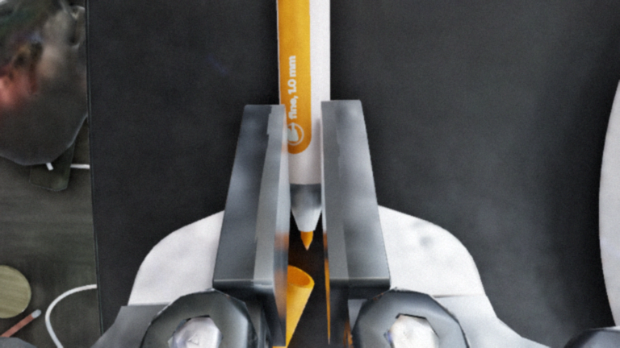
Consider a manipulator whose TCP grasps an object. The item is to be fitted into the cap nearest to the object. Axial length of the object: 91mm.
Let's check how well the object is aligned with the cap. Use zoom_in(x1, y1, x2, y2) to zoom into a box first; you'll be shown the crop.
zoom_in(210, 98, 460, 348)
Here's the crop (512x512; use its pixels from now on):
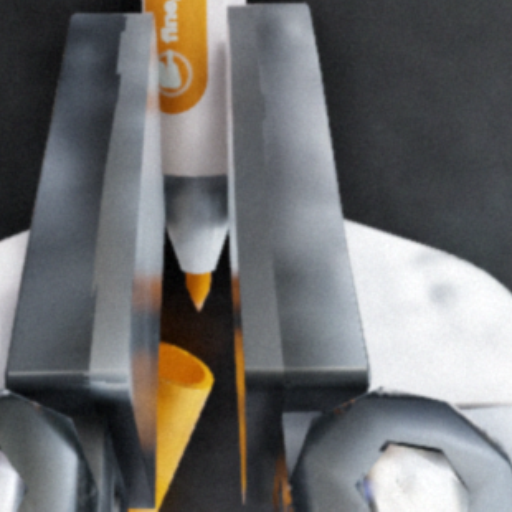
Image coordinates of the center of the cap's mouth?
x=171, y=363
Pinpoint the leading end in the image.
x=198, y=312
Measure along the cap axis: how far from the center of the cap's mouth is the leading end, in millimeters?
8 mm
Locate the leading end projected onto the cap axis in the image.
x=197, y=301
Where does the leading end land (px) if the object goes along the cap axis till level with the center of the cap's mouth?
x=172, y=376
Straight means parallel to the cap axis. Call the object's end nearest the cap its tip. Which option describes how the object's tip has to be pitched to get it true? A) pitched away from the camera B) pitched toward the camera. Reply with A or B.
B
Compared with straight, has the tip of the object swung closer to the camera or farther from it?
farther
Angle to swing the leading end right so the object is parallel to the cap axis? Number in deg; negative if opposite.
-22.6
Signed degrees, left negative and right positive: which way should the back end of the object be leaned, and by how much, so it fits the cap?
+22.6°
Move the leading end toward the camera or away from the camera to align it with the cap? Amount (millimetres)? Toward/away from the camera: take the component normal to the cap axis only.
3 mm away
